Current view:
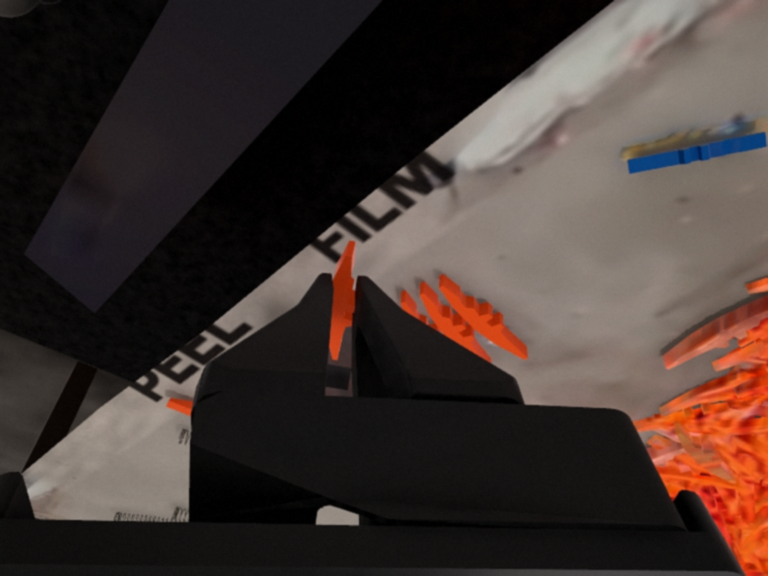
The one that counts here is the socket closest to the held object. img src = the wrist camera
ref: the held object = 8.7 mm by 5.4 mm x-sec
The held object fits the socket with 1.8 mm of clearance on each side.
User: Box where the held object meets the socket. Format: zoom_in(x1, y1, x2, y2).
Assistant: zoom_in(250, 250, 420, 420)
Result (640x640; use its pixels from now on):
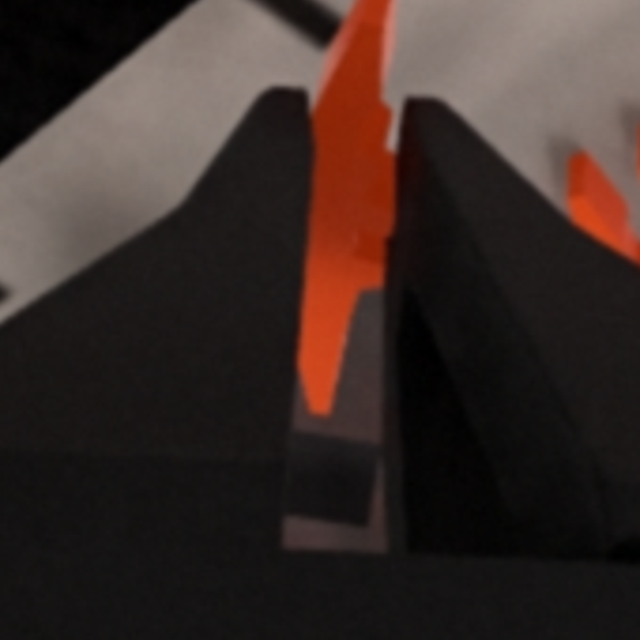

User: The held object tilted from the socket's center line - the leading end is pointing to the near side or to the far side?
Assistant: Far side

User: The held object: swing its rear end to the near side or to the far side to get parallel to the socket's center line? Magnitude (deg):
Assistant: 4° to the far side

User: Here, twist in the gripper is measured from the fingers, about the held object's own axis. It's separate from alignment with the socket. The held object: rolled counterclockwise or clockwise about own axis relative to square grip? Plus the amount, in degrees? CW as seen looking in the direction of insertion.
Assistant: 10° clockwise

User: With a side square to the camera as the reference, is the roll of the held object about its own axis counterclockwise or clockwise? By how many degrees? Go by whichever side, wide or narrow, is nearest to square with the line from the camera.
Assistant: 3° clockwise

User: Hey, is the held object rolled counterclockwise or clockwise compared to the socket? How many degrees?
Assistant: 3° clockwise

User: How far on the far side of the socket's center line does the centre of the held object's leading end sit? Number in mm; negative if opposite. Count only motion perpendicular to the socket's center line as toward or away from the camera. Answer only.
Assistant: -2.0

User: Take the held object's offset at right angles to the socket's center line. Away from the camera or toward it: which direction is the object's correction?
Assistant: Away from the camera.

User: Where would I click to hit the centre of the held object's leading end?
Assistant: [323, 385]

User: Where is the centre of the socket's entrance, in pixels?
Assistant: [305, 474]

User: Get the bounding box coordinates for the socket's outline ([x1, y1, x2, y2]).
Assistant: [226, 421, 381, 528]

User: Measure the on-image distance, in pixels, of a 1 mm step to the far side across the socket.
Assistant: 9.5

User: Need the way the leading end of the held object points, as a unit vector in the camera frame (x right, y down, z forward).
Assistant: [-0.15, 0.62, 0.77]

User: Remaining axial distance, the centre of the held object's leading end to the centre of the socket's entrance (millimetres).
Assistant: 15.7 mm

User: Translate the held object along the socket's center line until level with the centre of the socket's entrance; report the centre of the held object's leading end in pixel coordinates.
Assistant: [305, 494]
